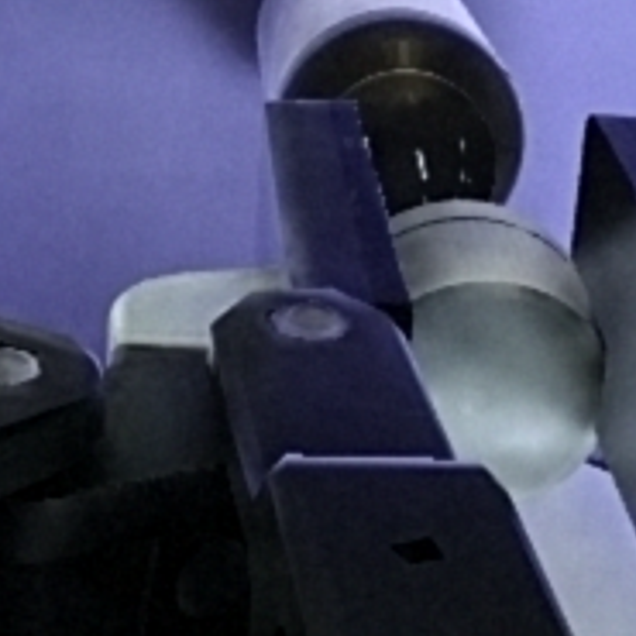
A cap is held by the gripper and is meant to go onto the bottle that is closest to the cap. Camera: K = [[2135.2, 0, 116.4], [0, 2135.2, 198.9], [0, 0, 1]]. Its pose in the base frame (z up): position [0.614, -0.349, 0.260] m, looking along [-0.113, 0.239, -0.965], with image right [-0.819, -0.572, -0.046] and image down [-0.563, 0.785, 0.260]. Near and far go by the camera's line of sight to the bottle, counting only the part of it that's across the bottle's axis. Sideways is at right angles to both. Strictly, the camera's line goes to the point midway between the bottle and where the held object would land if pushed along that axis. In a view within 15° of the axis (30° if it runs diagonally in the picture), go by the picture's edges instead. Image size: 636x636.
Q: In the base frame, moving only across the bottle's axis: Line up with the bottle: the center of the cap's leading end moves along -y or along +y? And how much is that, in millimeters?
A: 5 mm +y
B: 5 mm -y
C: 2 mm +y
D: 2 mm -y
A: B
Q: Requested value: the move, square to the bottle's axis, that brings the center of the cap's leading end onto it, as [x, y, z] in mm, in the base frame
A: [6.0, -4.9, 0.0]
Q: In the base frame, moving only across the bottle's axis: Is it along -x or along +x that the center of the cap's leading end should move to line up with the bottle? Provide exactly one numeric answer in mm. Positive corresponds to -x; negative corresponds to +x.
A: -6
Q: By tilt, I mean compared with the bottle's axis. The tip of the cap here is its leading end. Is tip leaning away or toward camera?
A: toward
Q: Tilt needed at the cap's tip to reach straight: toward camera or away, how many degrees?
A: Away, 11°
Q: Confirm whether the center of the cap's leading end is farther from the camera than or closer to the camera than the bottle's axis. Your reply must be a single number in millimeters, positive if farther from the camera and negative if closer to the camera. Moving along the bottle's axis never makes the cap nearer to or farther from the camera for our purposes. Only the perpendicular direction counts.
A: 8
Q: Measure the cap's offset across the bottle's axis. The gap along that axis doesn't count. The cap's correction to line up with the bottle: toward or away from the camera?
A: Toward
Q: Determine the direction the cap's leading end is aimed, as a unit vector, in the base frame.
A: [0.15, -0.12, -0.98]
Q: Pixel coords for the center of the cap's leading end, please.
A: (450, 317)
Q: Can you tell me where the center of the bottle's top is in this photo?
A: (406, 167)
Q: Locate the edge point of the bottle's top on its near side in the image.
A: (378, 84)
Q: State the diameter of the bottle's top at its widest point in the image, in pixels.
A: 181 px
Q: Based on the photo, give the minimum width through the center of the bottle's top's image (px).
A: 170 px
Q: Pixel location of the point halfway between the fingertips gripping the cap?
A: (456, 222)
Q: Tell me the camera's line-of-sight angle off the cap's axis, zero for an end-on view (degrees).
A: 30 degrees
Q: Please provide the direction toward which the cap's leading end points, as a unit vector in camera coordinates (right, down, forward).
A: [-0.01, -0.43, 0.90]
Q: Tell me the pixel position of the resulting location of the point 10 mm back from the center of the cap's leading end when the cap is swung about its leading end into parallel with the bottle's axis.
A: (464, 358)
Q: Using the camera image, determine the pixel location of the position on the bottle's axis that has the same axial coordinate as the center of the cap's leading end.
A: (428, 229)
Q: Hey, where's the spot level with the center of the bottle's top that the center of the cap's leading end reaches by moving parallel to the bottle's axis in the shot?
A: (427, 247)
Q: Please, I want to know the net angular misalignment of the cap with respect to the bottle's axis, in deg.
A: 11 degrees
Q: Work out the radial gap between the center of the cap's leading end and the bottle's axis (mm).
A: 8 mm
